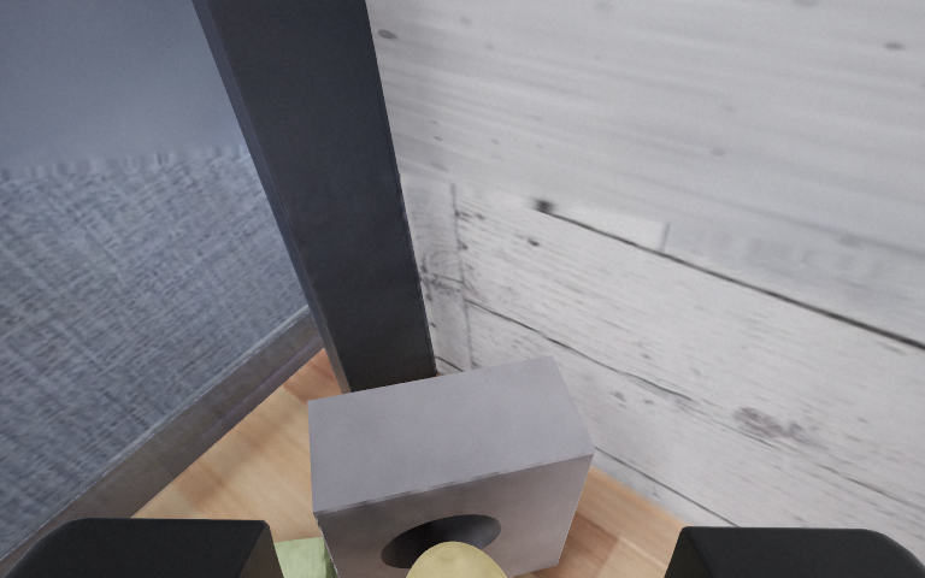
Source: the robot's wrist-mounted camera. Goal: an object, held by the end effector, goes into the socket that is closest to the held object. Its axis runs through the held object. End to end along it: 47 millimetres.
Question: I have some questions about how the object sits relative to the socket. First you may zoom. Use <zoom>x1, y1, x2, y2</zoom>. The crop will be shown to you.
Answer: <zoom>310, 348, 540, 578</zoom>
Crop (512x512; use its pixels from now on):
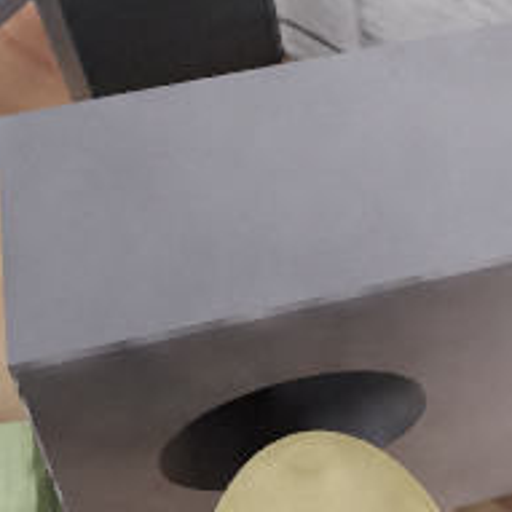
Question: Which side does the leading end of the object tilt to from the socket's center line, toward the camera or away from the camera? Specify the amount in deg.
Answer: away, 3 degrees
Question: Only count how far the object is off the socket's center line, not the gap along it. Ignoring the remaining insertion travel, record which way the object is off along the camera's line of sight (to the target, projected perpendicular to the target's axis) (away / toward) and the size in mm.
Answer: Toward, 4 mm
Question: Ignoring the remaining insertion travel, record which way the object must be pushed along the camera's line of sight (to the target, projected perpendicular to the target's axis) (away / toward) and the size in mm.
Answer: Away, 4 mm
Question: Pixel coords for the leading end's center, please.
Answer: (296,441)
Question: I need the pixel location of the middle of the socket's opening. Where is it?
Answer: (295,434)
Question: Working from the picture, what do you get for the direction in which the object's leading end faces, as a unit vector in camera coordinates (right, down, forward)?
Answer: [-0.24, -0.63, 0.74]
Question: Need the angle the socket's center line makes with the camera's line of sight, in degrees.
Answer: 68 degrees
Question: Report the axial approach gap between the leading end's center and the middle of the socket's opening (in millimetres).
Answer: 2 mm
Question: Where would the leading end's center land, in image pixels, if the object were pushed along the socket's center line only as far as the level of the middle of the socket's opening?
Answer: (292,422)
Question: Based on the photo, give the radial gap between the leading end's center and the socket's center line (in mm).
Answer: 4 mm
